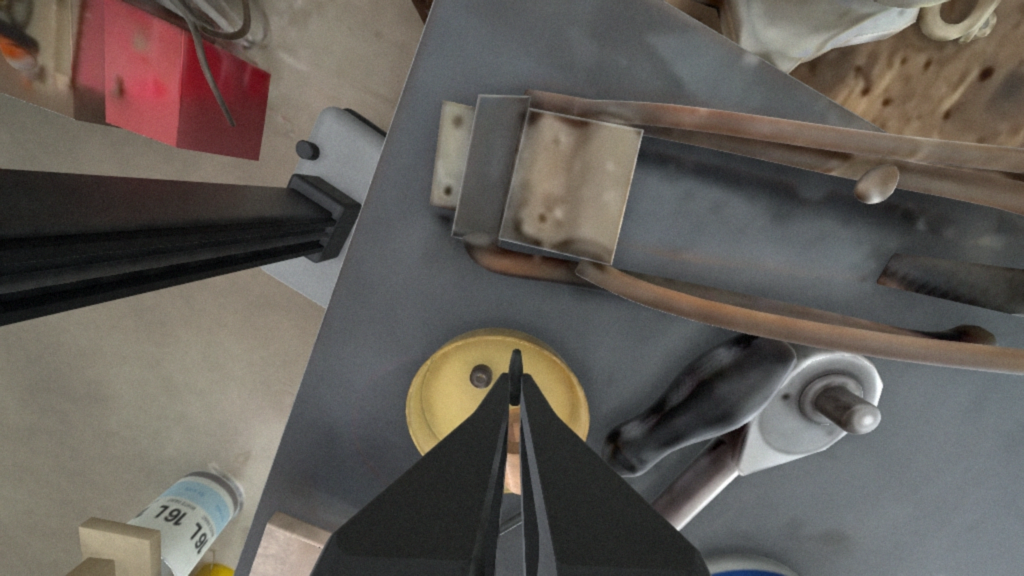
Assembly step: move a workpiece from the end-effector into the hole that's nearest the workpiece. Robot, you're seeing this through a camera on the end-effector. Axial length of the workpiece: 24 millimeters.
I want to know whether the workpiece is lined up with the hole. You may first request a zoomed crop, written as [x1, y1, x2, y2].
[400, 300, 570, 470]
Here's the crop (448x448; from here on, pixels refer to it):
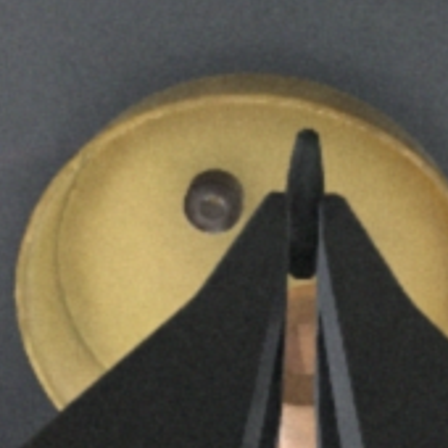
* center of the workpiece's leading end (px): (302,268)
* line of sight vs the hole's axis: 37°
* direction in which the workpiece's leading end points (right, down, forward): [-0.02, 0.89, 0.46]
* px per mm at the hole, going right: 6.9
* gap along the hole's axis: 13.1 mm
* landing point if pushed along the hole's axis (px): (312,329)
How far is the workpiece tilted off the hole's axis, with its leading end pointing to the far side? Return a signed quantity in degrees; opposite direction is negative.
0
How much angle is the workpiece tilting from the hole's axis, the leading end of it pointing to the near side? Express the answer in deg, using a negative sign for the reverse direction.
0
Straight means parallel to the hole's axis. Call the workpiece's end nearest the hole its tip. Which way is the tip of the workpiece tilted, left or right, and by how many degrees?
Left, 8 degrees
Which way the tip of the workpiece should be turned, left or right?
It should be turned to the right.
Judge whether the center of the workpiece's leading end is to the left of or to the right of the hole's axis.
right
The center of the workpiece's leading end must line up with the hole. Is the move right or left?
left
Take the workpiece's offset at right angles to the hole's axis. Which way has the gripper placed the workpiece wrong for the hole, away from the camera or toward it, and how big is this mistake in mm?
Away from the camera, 2.9 mm.
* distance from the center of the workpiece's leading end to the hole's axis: 3.1 mm
